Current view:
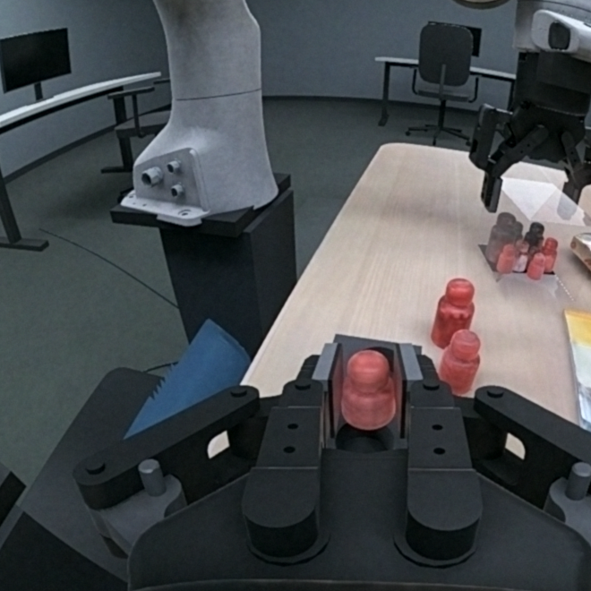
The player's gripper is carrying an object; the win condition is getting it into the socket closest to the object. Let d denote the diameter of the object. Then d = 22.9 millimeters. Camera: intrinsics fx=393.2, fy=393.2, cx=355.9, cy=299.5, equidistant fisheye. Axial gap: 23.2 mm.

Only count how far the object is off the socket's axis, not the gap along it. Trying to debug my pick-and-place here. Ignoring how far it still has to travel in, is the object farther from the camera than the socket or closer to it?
Farther

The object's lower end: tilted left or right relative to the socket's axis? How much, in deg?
4° right

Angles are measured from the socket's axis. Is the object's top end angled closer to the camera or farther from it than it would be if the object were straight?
It's angled farther from the camera.
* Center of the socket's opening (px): (365, 441)
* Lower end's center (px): (368, 410)
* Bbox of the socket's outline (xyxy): [335, 417, 395, 467]
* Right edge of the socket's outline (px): (395, 444)
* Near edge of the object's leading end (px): (366, 430)
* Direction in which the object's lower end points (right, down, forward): [0.02, 0.84, 0.54]
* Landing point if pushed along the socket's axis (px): (365, 438)
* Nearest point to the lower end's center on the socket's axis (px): (368, 413)
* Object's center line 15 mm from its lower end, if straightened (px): (370, 387)
